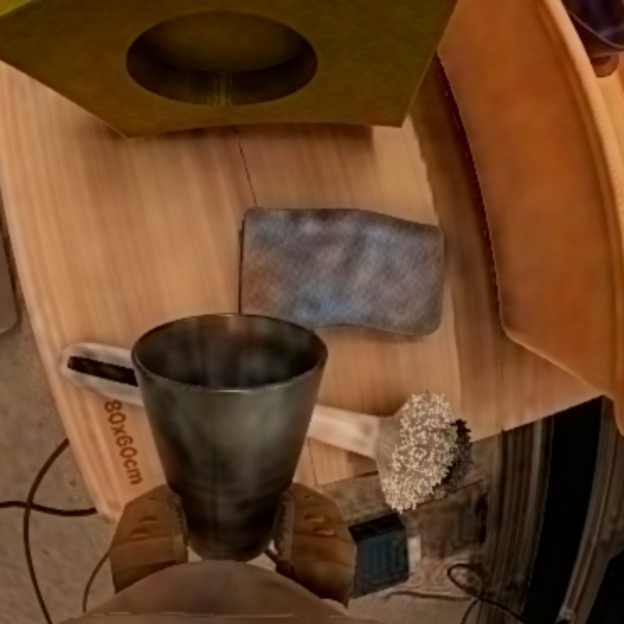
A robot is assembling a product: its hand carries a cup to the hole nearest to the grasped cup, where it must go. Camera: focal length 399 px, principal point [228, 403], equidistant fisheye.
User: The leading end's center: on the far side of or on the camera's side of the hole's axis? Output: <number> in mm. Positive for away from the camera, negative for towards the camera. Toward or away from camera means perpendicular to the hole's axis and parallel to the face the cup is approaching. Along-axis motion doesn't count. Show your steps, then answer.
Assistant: Leading end at [229, 342], hole at [221, 66]
Gap along the axis ≈ 114.4 mm
Pushed straight in, it lands at [233, 67]
Its miss has a component of 0.3 px away from the camera
Scale that way ≈ 1.2 px/mm
Offset = 0.3 / 1.2 = 0.2 mm
Final answer: 0.2
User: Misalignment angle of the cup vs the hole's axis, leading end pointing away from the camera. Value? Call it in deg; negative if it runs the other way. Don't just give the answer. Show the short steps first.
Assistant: If it were straight, the cup would be seen about 97° from end-on
It's seen about 111° from end-on
Its rear end leans 111 - 97 = 14° away from the camera, so its leading end points towards the camera
Final answer: -14
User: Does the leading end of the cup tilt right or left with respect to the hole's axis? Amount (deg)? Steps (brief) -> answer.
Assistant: Leading end at [229, 342]
50 mm back along its center line: [229, 448]
If it were straight, that would be at [227, 463]
The difference has a component of 1.9 px right
At about 2.34 px/mm, that's 1.9 / 2.34 = 0.8 mm
Its rear end leans asin(0.8 / 50) = 1° that way, so its leading end points left
Final answer: Left, 1 degree
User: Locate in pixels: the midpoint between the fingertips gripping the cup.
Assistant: [229, 498]
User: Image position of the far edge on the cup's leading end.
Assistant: [228, 312]
